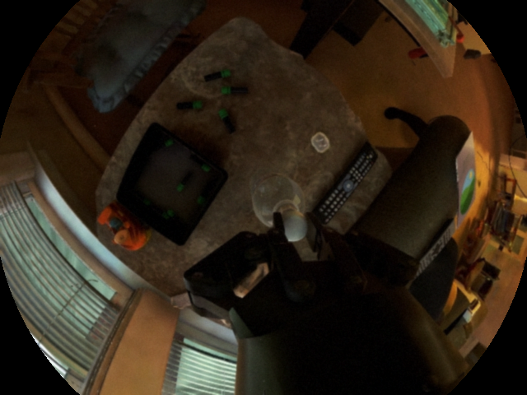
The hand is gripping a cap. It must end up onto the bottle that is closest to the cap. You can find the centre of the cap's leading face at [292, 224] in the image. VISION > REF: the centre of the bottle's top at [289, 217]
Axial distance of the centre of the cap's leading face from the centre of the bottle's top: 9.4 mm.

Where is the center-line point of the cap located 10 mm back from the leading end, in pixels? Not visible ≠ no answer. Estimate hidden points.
[294, 228]

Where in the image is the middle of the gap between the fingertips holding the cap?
[292, 221]

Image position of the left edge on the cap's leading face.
[278, 224]

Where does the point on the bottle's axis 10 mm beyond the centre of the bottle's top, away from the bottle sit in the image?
[291, 221]

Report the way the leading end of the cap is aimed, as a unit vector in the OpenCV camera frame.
[-0.01, -0.22, 0.98]

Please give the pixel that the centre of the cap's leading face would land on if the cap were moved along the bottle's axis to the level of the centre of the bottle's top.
[289, 220]

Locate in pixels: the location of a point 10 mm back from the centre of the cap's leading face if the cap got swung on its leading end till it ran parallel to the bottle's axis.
[295, 228]

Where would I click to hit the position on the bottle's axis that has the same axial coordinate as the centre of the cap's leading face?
[291, 220]

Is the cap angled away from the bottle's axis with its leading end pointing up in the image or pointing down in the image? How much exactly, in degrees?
1.9° down

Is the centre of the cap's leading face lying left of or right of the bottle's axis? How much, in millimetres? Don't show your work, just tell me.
0.8 mm right

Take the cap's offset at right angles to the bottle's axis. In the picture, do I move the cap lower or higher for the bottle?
Move it higher in the picture.
